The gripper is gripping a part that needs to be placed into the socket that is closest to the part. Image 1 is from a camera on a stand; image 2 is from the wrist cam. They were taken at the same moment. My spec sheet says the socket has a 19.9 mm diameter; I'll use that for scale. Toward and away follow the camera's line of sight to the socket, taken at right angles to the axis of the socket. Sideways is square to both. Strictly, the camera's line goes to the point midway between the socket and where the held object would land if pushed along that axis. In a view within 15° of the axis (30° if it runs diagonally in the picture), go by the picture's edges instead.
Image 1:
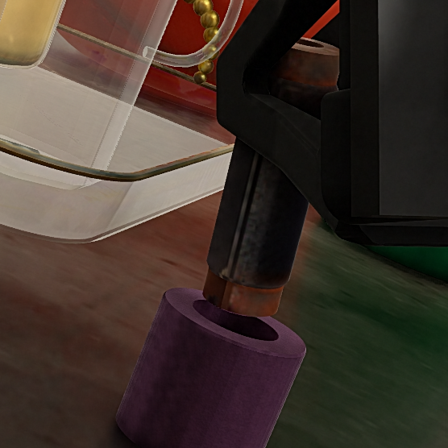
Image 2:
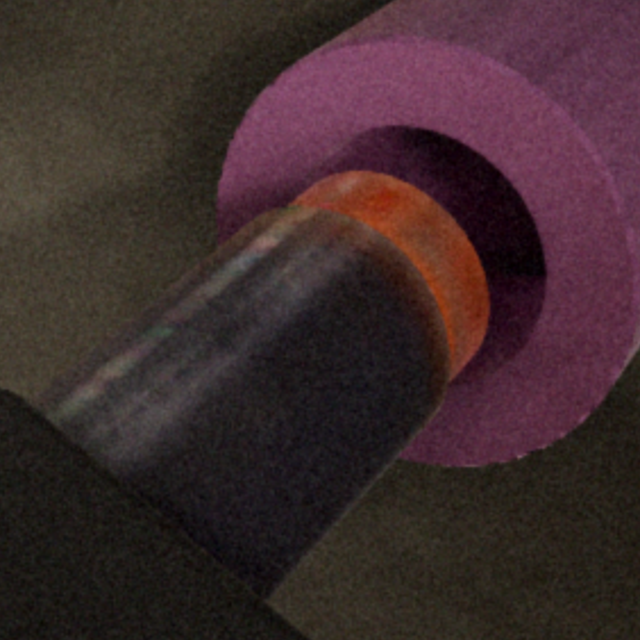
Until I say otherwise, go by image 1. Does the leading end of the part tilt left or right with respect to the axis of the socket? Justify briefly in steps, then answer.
Leading end at (239, 303)
50 mm back along its center line: (295, 78)
If it were straight, that would be at (328, 86)
The difference has a component of 32.9 px left
At about 4.91 px/mm, that's 32.9 / 4.91 = 6.7 mm
Its back end leans asin(6.7 / 50) = 8° that way, so its leading end points right
=> Right
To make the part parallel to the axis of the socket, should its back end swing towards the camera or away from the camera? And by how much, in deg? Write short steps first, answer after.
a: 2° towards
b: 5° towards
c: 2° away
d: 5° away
If it were straight, the part would be seen about 76° from end-on
It's seen about 71° from end-on
Its back end leans 76 - 71 = 5° towards the camera, so its leading end points away from the camera
=> d
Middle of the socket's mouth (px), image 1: (235, 319)
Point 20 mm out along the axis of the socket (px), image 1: (269, 235)
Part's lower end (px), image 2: (387, 274)
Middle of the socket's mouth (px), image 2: (414, 257)
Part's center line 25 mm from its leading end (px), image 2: (193, 458)
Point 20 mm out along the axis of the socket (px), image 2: (298, 368)
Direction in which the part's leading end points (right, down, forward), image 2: [0.54, -0.32, 0.78]
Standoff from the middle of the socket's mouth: 3.7 mm
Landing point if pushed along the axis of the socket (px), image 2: (406, 256)
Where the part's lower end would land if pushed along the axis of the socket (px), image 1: (233, 318)
